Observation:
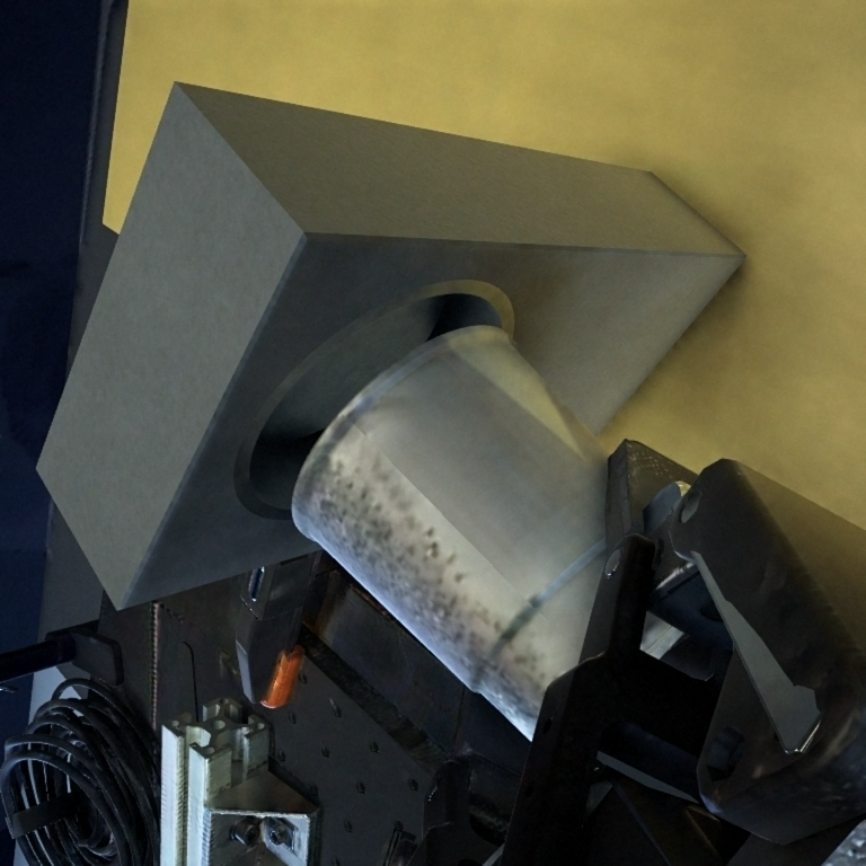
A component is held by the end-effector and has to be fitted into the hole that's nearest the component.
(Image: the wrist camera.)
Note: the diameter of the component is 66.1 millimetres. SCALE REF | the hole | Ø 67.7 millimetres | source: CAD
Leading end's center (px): [408, 435]
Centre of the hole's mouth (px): [383, 409]
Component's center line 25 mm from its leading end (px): [480, 510]
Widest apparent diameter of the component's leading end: 286 px
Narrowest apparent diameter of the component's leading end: 118 px
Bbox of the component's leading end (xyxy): [290, 323, 513, 535]
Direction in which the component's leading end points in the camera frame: [-0.64, -0.66, 0.39]
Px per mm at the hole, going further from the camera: 2.0
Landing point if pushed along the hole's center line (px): [395, 420]
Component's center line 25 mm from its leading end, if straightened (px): [474, 516]

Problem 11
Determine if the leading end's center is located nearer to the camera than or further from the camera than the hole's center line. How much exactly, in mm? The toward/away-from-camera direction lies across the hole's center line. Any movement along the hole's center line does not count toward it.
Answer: 8.7 mm further

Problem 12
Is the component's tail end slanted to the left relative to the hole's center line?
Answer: No

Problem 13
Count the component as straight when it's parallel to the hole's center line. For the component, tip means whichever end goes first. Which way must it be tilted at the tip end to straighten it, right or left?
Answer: right

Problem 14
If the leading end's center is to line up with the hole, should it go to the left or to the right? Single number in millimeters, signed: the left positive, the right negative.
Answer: 0.6

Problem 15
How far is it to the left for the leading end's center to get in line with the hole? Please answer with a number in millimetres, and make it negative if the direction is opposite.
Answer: 0.6
